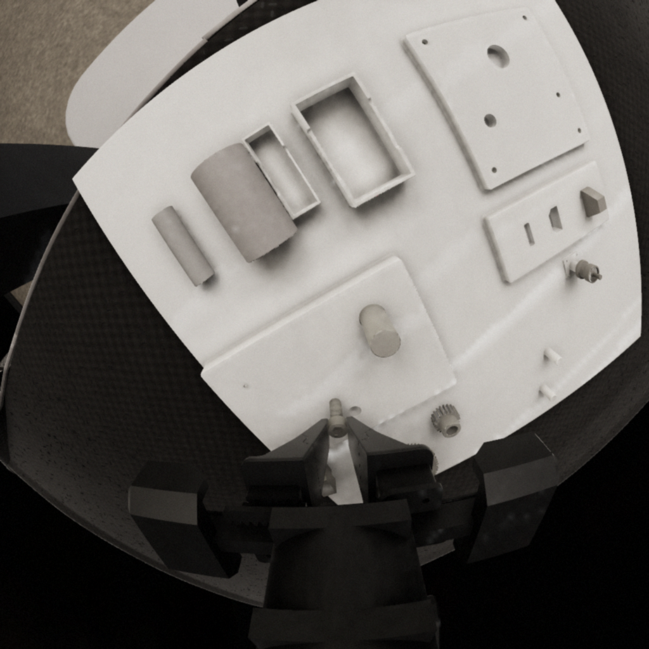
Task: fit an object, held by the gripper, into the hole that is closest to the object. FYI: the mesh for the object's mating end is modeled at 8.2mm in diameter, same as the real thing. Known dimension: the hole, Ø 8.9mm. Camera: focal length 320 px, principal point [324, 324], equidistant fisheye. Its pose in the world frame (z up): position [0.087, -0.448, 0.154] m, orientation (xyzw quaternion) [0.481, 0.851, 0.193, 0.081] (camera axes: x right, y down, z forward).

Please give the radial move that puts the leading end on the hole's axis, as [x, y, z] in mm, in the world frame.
[0.8, 17.5, 0.0]

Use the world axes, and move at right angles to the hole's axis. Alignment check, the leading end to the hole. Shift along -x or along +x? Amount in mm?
0.8 mm +x

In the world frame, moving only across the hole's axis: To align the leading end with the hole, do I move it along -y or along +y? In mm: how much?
17.5 mm +y

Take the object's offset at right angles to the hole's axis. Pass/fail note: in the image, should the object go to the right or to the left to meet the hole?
To the right

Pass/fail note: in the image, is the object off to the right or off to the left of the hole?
Off to the left

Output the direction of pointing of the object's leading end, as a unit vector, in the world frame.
[-0.02, 0.00, -1.00]

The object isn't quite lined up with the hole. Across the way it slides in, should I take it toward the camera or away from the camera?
away

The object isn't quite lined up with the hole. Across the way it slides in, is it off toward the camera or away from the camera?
toward

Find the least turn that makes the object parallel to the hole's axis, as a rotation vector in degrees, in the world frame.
[0, -1, 0]
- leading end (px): [335, 402]
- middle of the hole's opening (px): [355, 411]
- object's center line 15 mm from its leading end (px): [336, 417]
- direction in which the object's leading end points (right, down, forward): [-0.04, -0.42, 0.91]
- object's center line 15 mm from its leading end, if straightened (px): [336, 416]
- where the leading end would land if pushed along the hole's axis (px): [335, 401]
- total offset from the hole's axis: 17.5 mm
